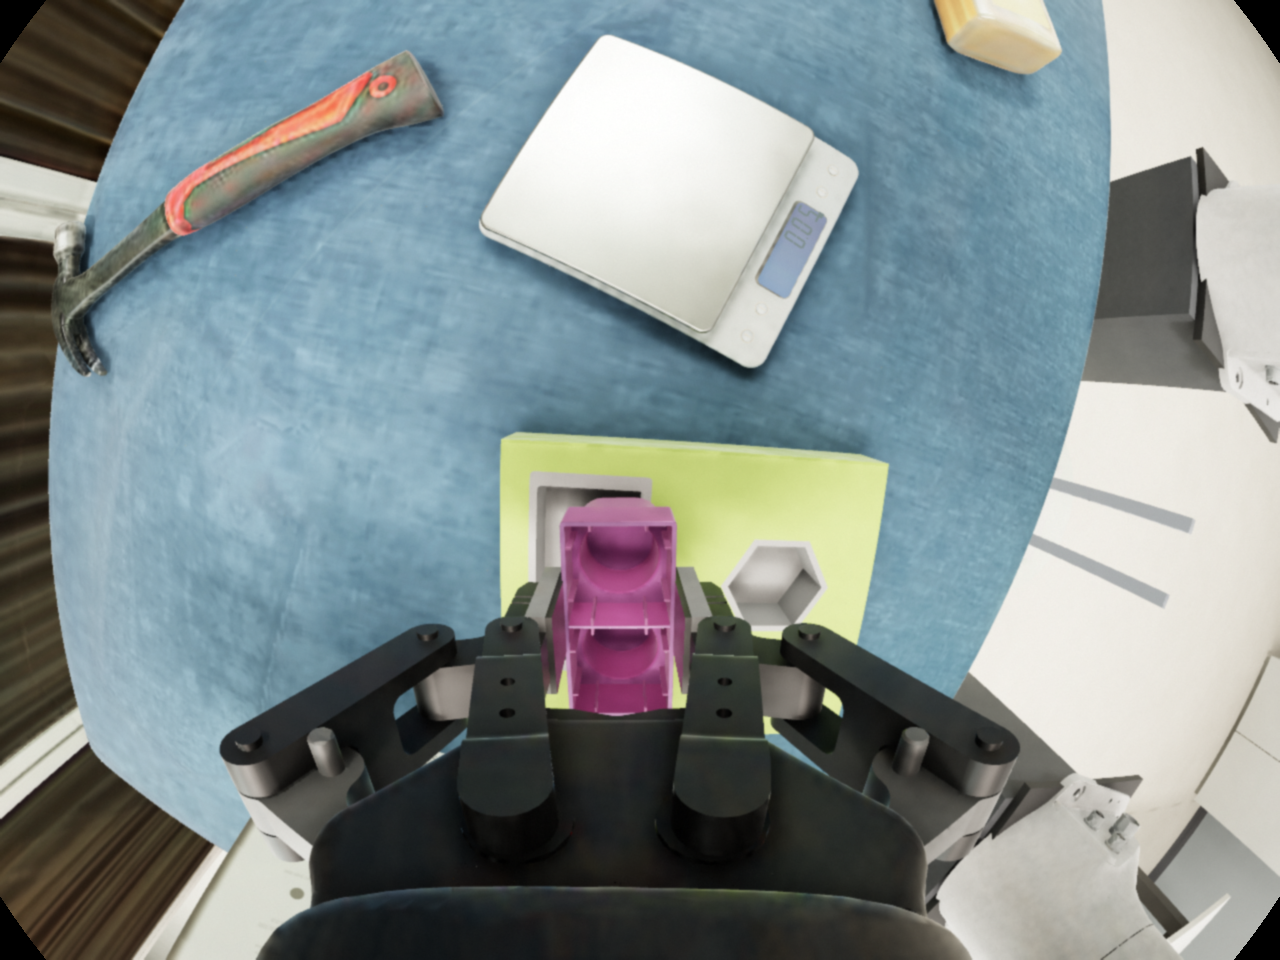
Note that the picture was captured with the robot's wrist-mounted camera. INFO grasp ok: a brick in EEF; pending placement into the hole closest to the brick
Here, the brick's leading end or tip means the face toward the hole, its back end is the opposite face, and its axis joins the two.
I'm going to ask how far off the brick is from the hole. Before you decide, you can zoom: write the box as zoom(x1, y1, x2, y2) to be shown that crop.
zoom(430, 280, 780, 630)
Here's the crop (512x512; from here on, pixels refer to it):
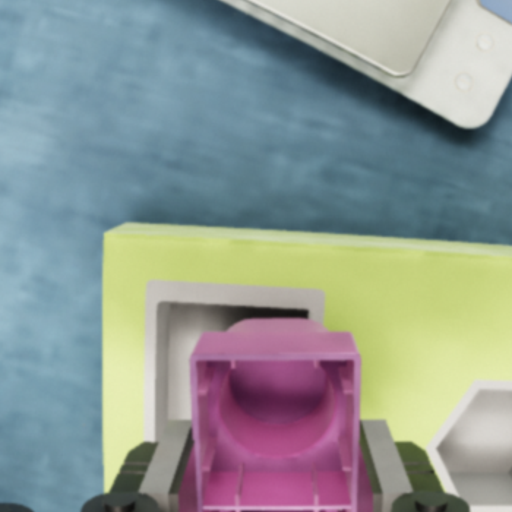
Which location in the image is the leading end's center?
(278,439)
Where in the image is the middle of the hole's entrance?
(228,439)
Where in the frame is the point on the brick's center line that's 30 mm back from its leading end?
(277,491)
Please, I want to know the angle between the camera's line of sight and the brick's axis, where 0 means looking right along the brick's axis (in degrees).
21°
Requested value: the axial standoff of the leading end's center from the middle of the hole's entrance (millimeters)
7 mm
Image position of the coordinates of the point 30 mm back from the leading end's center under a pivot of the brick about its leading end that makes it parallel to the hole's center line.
(277,492)
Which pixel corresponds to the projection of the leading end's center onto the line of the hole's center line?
(226,449)
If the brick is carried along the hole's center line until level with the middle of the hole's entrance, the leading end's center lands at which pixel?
(279,428)
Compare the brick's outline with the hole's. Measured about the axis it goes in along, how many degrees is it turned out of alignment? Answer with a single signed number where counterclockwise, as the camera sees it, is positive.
+4 degrees
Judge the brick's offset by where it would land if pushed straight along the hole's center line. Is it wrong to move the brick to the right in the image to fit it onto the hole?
Yes
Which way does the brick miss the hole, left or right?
right
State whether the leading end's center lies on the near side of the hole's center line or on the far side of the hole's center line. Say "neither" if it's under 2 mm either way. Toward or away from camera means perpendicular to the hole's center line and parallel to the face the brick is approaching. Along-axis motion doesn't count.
Near side
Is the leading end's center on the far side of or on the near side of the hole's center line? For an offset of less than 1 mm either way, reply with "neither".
Near side
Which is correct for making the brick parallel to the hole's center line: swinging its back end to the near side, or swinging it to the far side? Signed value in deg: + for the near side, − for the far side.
0
